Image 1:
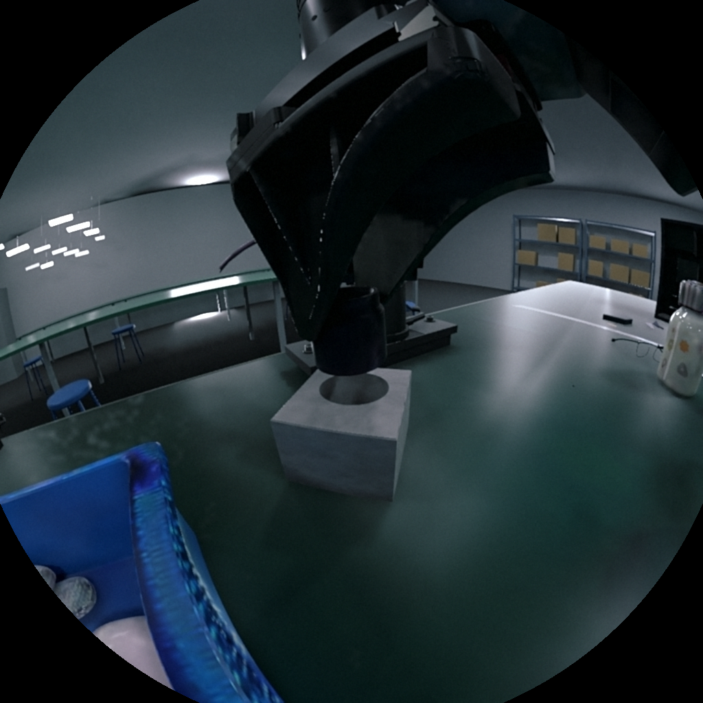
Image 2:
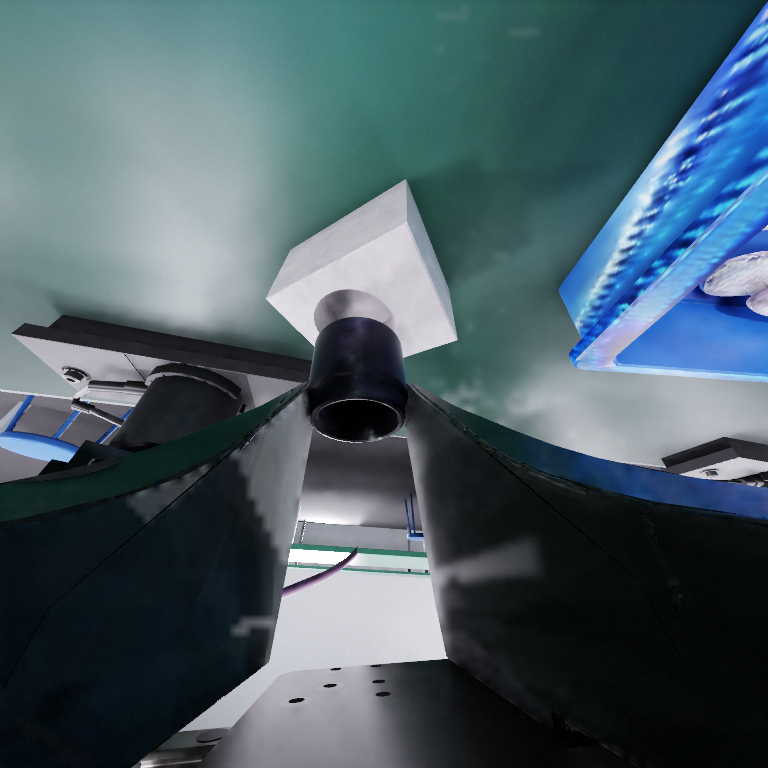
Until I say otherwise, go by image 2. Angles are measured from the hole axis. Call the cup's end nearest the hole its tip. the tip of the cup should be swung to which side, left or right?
right
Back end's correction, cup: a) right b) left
b
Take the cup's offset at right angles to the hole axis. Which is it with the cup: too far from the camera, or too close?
Too close to the camera, 3.9 mm.
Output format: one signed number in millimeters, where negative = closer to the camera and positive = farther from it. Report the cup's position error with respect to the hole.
-3.9
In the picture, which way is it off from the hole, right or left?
right
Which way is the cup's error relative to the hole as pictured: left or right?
Right
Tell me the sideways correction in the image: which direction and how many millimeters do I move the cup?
Left, 3.5 mm
